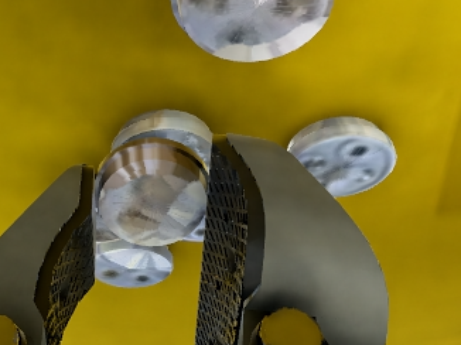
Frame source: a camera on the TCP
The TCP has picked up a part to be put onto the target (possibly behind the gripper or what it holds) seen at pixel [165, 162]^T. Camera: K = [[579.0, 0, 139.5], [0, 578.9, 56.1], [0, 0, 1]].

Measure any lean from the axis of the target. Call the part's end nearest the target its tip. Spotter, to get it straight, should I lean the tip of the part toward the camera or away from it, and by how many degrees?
Toward the camera, 19°
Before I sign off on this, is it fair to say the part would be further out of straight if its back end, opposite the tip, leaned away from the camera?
No
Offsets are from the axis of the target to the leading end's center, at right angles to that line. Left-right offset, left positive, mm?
3 mm
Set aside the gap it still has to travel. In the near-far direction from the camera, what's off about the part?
It's too near the camera.
